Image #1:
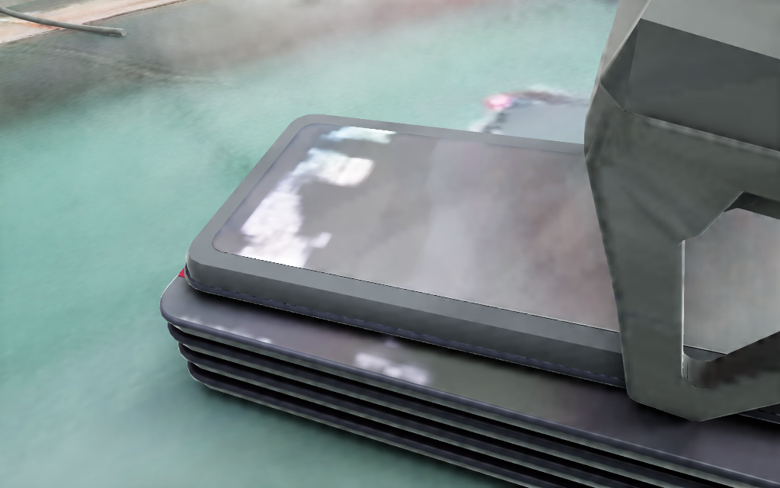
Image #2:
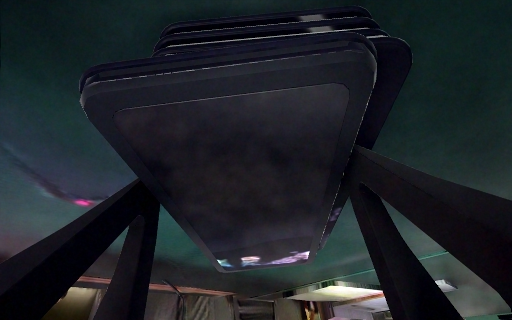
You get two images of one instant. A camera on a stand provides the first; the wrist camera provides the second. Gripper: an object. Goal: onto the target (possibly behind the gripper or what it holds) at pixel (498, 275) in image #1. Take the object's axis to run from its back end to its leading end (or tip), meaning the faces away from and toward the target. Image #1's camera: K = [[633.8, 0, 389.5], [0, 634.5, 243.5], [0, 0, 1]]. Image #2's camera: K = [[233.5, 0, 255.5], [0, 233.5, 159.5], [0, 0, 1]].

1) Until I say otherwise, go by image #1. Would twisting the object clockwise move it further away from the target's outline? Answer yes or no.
No
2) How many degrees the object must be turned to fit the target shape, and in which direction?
1.6° clockwise
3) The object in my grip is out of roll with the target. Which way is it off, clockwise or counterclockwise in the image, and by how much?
Counterclockwise, by 1.6°.
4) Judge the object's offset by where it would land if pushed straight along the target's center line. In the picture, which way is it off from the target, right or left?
right
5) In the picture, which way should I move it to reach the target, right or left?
left
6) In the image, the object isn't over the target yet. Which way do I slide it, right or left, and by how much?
Left, 5.8 mm
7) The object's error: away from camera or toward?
Away from the camera.
